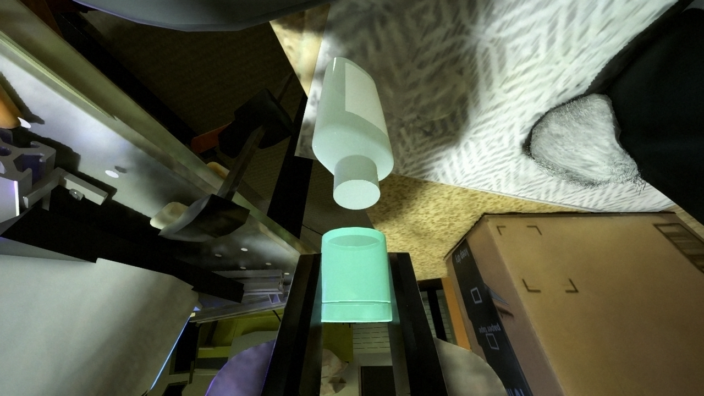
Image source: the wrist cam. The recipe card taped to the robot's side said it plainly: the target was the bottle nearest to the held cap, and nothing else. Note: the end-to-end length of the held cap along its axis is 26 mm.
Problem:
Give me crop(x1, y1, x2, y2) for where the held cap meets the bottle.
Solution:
crop(240, 90, 500, 350)
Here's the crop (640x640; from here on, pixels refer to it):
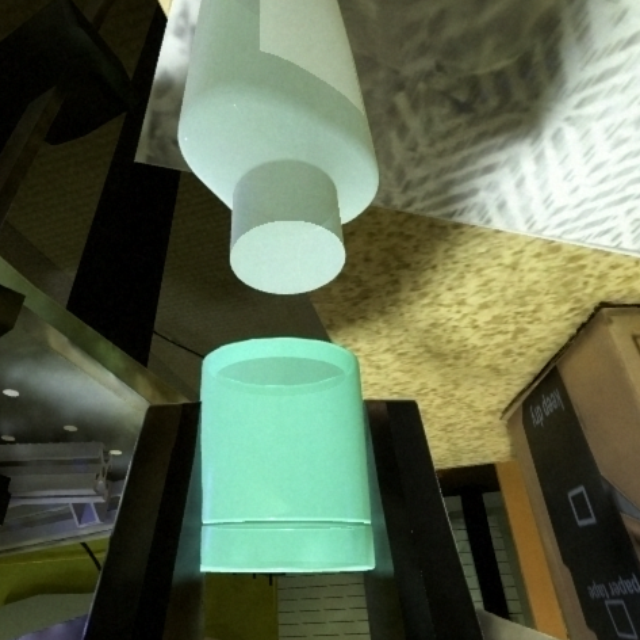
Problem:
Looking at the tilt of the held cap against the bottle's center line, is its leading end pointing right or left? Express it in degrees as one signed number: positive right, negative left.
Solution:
1
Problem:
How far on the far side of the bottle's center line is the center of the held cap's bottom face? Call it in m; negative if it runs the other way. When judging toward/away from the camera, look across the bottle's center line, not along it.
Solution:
0.0066
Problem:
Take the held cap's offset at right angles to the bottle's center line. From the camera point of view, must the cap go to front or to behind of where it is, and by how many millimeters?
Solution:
To front, 6.6 mm
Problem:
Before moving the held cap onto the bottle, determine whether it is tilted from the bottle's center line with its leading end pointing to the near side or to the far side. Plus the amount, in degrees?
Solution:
near side, 10°
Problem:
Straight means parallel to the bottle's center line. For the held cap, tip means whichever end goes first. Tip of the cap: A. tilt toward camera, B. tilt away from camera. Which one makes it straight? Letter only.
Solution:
B
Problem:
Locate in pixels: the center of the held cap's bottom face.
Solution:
(280, 364)
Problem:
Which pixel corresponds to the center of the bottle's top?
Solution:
(287, 260)
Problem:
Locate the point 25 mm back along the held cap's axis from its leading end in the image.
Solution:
(283, 564)
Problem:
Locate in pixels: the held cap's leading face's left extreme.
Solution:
(203, 365)
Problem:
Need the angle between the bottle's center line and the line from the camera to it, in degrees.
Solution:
51°
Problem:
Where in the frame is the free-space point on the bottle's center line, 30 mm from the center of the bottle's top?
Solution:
(296, 462)
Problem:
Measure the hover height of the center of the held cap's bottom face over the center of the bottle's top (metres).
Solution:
0.0140 m
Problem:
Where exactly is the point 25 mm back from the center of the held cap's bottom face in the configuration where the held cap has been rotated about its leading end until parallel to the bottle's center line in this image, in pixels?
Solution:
(285, 562)
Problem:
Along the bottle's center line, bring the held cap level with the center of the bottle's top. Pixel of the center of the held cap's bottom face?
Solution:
(278, 286)
